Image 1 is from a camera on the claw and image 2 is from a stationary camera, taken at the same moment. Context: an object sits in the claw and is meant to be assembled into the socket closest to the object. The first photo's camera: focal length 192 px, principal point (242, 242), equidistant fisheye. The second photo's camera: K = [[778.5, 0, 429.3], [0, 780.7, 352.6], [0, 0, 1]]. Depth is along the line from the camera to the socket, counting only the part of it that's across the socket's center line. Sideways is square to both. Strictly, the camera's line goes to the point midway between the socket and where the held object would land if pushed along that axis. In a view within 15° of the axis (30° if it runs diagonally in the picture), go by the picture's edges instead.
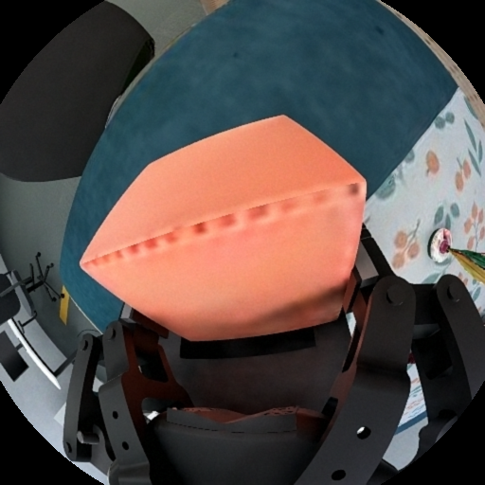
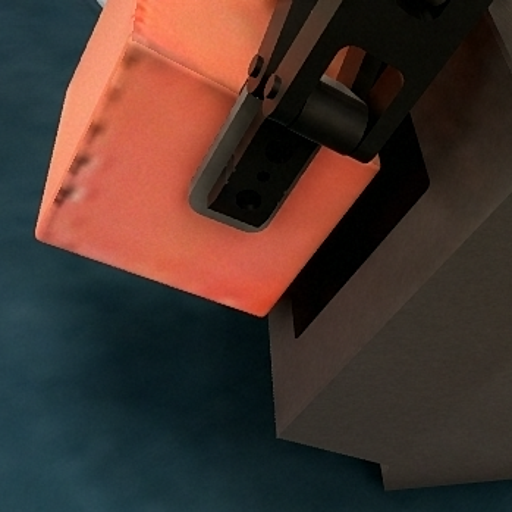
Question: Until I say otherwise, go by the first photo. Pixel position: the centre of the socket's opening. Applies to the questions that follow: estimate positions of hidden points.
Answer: (240, 297)
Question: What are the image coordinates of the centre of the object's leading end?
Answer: (255, 277)
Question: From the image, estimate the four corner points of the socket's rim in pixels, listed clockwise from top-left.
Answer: (191, 263), (293, 238), (319, 345), (179, 358)
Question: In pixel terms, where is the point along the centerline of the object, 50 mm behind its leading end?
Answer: (218, 204)
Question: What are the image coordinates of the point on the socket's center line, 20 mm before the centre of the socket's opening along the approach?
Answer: (226, 280)
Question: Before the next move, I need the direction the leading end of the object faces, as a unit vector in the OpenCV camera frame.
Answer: [0.31, 0.66, 0.69]
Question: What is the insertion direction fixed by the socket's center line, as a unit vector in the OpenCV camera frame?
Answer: [0.32, 0.64, 0.70]
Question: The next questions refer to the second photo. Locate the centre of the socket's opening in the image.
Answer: (342, 186)
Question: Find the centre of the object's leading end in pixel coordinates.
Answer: (309, 173)
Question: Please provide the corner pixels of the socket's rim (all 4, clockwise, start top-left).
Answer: (388, 38), (431, 185), (295, 341), (280, 187)
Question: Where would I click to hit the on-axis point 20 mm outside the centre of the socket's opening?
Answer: (286, 159)
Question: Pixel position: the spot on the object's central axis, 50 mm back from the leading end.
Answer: (157, 101)
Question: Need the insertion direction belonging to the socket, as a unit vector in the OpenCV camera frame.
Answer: [0.77, 0.28, 0.57]
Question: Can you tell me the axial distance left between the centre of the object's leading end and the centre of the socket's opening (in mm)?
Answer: 6 mm
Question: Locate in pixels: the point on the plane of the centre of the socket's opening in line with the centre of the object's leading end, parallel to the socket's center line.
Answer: (326, 181)
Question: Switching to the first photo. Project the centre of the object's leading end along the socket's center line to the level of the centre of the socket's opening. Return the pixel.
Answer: (258, 282)
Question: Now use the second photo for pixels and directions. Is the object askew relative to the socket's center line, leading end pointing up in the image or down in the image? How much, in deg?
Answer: 0°
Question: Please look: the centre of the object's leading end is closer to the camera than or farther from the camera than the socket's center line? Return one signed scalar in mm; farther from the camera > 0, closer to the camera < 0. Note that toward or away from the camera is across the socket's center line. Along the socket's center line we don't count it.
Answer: +13
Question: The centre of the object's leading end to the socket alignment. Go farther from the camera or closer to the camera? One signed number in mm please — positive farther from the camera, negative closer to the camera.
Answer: -13
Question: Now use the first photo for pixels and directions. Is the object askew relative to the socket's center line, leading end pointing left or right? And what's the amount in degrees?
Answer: left, 1°
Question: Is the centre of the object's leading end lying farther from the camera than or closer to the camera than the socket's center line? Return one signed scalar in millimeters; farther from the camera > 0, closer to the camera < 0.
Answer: +2
